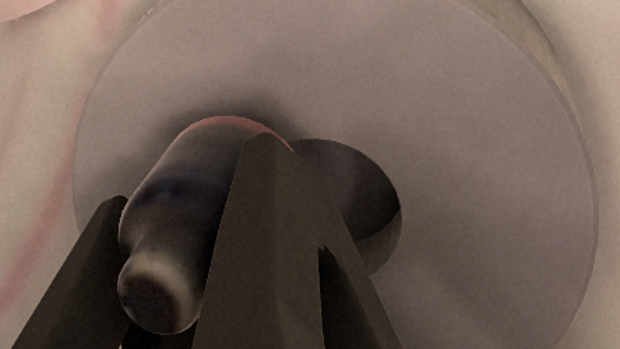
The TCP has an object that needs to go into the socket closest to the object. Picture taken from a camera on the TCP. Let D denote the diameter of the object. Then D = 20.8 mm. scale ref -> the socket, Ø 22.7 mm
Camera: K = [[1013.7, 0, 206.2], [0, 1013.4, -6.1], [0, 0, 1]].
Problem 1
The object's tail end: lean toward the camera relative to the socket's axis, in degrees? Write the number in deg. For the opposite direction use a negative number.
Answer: 2
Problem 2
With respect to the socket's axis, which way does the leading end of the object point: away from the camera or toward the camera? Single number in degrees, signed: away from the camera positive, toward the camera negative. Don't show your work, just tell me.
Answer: 2
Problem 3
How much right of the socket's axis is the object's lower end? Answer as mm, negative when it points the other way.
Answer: -12.1
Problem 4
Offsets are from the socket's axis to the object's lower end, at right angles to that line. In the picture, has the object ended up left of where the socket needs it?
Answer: Yes
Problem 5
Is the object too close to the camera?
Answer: Yes.
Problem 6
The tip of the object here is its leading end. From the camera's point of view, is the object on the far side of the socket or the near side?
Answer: The near side
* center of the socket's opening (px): (318, 214)
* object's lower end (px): (234, 186)
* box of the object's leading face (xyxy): [163, 114, 309, 257]
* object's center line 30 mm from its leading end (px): (159, 293)
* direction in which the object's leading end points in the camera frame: [0.30, -0.21, 0.93]
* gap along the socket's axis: 3.9 mm
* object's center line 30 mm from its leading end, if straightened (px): (178, 308)
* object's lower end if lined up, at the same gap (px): (315, 228)
